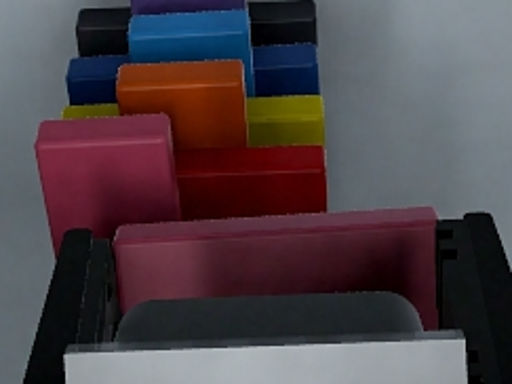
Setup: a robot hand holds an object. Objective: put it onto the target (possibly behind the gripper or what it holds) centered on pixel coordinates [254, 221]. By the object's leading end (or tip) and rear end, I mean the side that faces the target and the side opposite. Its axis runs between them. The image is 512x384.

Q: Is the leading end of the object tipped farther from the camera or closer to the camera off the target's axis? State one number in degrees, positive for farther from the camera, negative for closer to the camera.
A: +19

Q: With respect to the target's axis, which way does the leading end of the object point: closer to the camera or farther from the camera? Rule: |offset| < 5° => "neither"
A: Farther

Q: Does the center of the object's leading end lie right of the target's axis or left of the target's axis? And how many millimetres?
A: Right, 3.6 mm

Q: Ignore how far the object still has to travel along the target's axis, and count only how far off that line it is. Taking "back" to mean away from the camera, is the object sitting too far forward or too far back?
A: too far forward

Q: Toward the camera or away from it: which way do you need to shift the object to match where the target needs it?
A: Away

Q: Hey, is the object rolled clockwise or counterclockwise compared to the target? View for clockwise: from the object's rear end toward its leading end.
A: Counterclockwise

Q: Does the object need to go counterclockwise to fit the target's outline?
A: No

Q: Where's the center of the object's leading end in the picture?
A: (280, 282)

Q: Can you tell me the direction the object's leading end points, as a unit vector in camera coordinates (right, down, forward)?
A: [0.04, -0.19, 0.98]

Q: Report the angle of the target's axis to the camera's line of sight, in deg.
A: 40°

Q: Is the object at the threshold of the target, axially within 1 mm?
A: No

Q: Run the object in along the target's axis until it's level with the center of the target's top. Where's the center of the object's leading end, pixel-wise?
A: (278, 161)

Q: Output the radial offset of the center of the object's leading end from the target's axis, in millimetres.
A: 12.2 mm
